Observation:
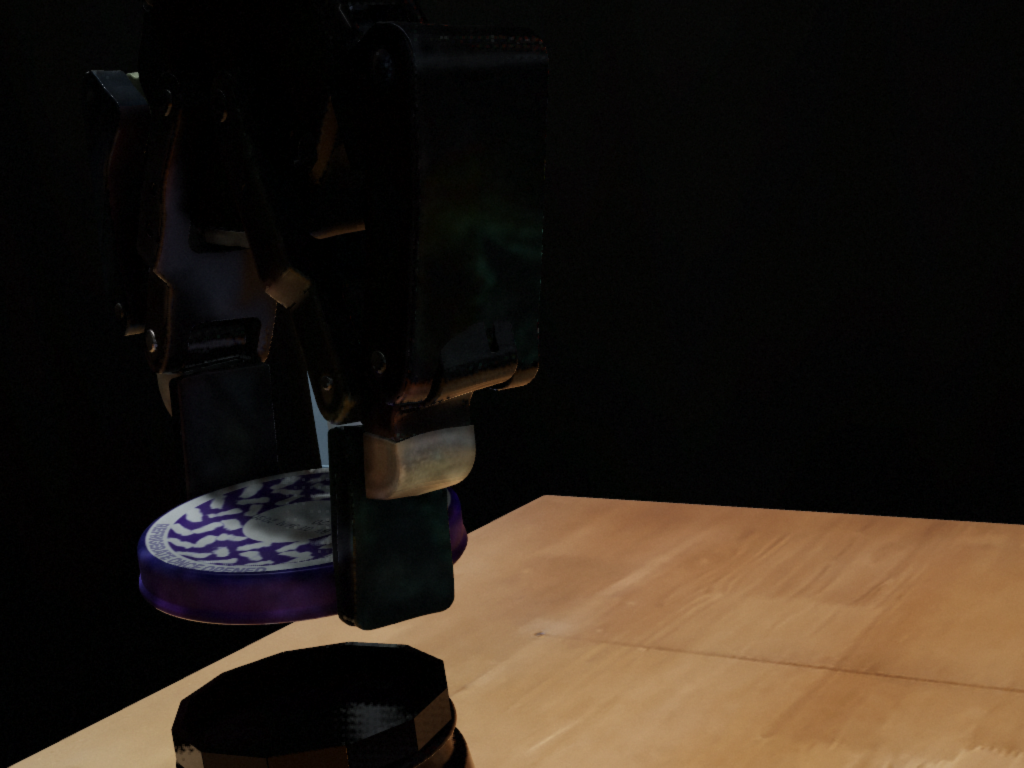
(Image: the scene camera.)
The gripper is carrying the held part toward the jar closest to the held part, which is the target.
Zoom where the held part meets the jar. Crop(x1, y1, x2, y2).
crop(130, 138, 760, 768)
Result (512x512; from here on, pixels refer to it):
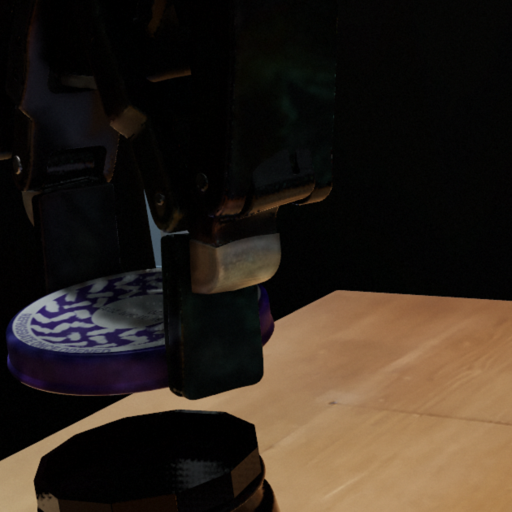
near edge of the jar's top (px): (154, 498)
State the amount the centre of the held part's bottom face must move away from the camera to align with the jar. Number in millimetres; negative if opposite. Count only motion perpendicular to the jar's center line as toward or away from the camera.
11.1
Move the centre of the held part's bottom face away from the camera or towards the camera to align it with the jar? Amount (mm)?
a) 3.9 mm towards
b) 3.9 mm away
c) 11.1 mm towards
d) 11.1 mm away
d
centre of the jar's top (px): (147, 451)
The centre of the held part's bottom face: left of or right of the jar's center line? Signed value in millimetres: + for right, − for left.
3.1
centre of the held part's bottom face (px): (143, 341)
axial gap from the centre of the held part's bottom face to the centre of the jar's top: 33.8 mm
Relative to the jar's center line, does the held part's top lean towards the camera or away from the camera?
towards
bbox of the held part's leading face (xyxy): [8, 297, 274, 396]
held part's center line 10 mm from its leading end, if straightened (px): (137, 303)
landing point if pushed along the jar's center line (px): (161, 465)
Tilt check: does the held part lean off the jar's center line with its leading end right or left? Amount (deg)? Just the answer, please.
left, 0.7°
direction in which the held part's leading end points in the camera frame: [0.09, 0.97, 0.23]
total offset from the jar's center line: 11.6 mm
